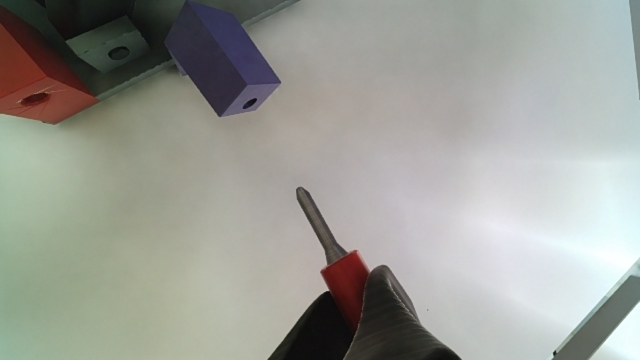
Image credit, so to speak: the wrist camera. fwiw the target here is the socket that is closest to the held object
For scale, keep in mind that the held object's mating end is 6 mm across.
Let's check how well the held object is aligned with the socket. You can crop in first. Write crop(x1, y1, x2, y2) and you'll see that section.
crop(150, 70, 400, 320)
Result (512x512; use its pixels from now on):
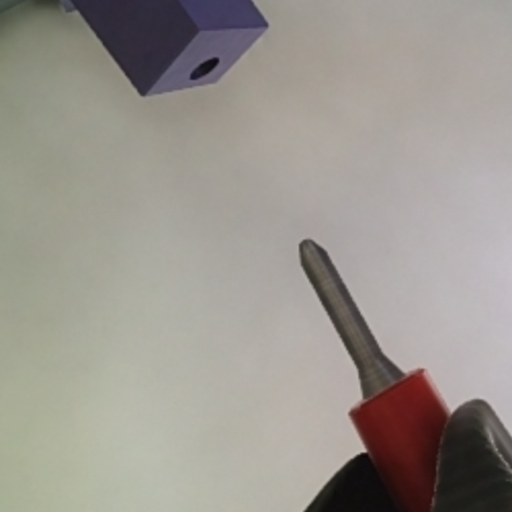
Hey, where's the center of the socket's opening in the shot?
(204, 69)
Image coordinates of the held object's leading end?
(304, 241)
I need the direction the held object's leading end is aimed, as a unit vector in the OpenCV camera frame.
[-0.49, -0.84, 0.23]
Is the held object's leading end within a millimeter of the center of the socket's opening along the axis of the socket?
no
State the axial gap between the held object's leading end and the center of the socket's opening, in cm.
3.96 cm
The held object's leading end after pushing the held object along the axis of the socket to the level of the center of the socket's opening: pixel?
(188, 81)
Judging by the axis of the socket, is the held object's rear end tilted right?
no
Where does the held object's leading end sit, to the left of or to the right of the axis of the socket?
left
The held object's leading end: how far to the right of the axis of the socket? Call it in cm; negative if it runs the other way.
-0.41
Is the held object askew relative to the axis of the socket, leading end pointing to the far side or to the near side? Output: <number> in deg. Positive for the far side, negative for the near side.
17
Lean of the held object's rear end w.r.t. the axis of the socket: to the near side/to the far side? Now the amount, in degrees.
near side, 17°
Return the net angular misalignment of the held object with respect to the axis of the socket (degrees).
18°
